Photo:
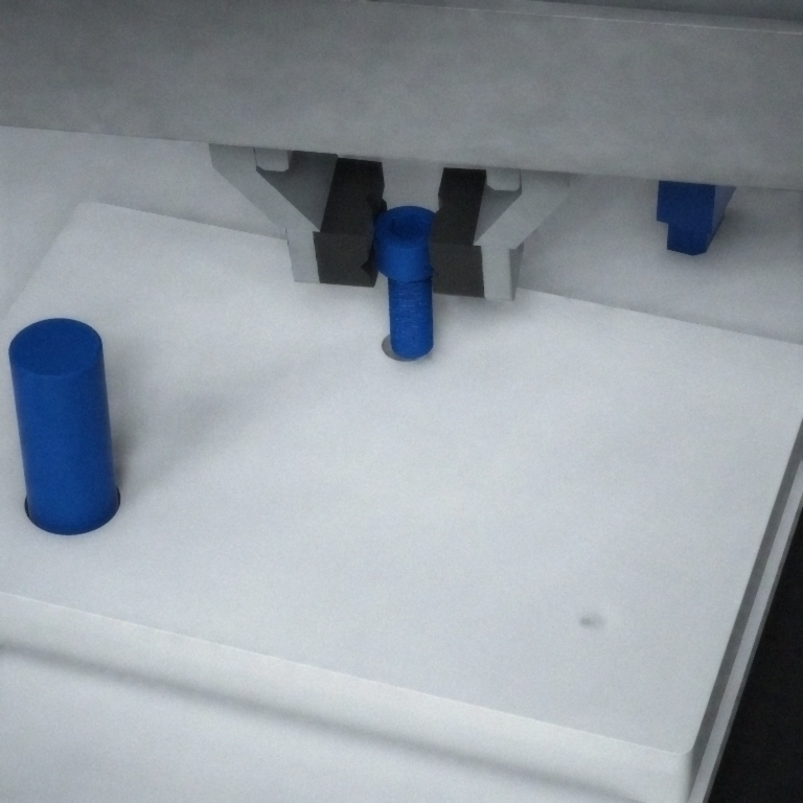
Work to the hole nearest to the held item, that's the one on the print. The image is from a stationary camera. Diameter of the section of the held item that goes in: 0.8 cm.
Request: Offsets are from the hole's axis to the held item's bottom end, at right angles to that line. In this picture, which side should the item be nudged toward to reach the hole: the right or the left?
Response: It should be nudged toward the left.
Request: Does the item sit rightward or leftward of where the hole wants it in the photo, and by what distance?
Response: Rightward, 1.1 mm
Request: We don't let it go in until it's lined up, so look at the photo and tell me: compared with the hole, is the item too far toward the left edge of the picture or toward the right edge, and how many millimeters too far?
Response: Toward the right edge, 1.1 mm
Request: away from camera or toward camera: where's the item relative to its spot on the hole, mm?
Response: toward camera, 3.1 mm
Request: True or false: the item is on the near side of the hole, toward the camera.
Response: True
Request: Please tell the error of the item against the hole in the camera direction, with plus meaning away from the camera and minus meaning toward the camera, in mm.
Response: -3.1 mm
